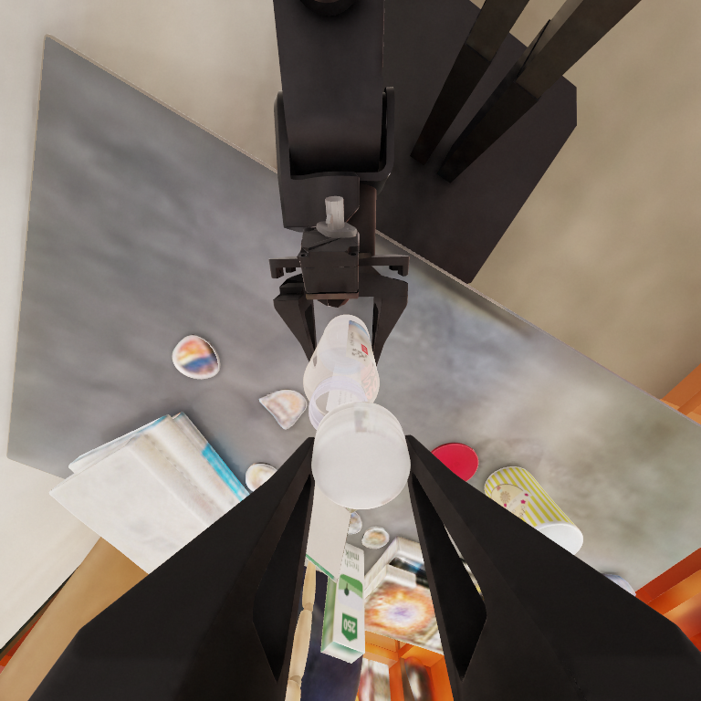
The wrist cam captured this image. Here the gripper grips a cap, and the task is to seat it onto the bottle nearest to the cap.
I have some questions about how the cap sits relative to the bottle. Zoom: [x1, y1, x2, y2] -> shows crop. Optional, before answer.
[280, 340, 470, 530]
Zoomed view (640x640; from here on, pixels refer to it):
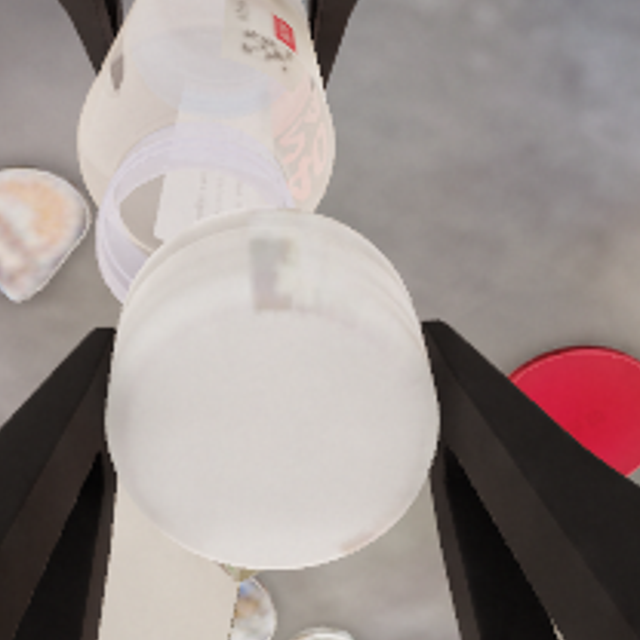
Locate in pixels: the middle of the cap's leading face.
(267,338)
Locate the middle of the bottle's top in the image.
(195,252)
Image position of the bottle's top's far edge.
(193,335)
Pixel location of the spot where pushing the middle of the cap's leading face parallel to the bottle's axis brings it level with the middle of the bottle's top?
(263,235)
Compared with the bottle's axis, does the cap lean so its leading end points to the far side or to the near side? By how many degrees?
5 degrees to the far side
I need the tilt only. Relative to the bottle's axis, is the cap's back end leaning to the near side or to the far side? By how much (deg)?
5 degrees to the near side
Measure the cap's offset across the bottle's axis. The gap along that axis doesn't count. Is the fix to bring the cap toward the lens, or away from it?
Away from the lens, 4.0 mm.
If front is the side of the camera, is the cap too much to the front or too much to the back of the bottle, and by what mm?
Too much to the front, 4.0 mm.
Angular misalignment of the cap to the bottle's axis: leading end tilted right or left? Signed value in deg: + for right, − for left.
0
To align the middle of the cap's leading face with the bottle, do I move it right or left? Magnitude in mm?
11.9 mm left
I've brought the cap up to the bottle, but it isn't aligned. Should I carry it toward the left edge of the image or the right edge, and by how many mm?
The left edge, 11.9 mm
